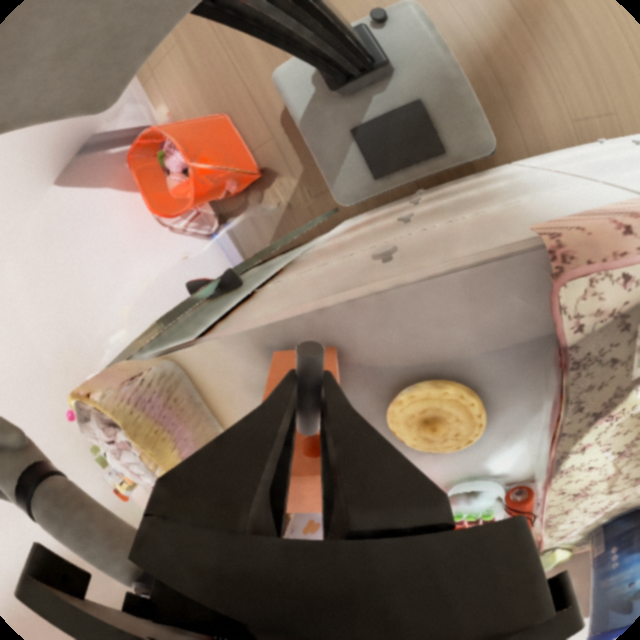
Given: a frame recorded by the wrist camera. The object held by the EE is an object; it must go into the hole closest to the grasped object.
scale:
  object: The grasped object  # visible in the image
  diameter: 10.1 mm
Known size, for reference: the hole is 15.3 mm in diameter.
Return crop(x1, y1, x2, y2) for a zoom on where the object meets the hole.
crop(240, 380, 390, 530)
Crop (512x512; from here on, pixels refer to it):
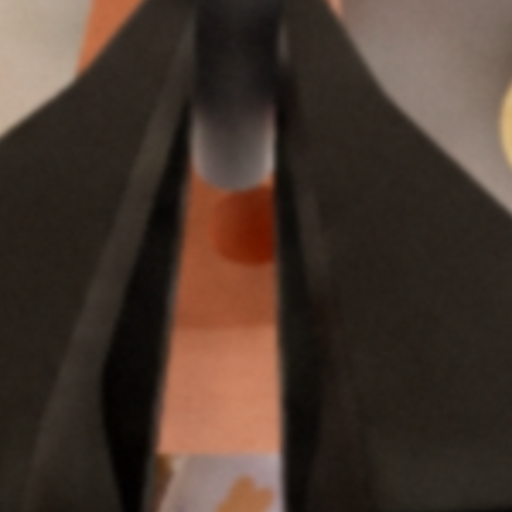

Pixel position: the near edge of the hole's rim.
x=265, y=264

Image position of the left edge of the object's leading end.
x=194, y=171

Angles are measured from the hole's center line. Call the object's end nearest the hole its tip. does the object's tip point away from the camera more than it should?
yes

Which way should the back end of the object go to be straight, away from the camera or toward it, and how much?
Away from the camera, 3 degrees.

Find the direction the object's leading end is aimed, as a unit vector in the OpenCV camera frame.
[-0.04, 0.86, 0.52]

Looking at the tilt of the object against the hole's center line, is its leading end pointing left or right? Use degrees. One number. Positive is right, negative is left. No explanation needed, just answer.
-9

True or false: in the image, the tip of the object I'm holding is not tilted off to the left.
False

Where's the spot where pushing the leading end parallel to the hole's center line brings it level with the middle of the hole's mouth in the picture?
x=257, y=269

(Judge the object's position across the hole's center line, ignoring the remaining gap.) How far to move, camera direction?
8.4 mm away from the camera.

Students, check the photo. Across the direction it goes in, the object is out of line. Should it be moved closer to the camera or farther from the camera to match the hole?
Farther

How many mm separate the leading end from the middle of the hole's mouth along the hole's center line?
24.5 mm

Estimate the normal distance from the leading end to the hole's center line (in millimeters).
8.5 mm
